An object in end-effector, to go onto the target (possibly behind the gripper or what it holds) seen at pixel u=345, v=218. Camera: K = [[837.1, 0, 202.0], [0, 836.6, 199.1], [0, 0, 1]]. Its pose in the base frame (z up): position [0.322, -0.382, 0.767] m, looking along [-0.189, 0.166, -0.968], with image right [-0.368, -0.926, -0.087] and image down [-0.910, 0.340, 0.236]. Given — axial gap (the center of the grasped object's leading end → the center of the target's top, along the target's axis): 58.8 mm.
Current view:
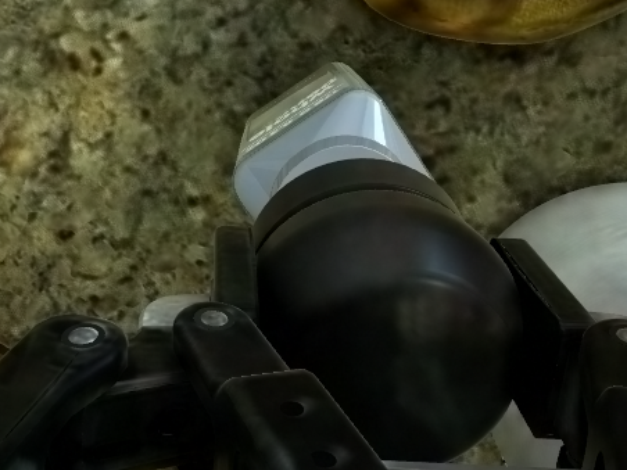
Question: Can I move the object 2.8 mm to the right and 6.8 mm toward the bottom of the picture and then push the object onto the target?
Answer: Not yet. Tilt the object's back end 4 deg to the left and 13 deg toward the top of the picture, pivoting on its leading end. Then make that move, and guide it straight on.

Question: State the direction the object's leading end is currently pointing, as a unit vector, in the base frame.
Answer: [0.23, -0.02, -0.97]

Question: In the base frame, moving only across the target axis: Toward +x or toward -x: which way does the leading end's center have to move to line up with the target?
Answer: -x

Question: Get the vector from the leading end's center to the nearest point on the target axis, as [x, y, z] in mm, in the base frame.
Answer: [-7.3, -0.1, 0.0]
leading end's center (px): (355, 258)
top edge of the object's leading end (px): (364, 156)
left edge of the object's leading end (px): (243, 259)
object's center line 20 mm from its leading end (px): (370, 311)
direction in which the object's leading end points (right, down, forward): [0.02, -0.45, 0.89]
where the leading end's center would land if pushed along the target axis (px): (336, 195)
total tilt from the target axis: 14 deg
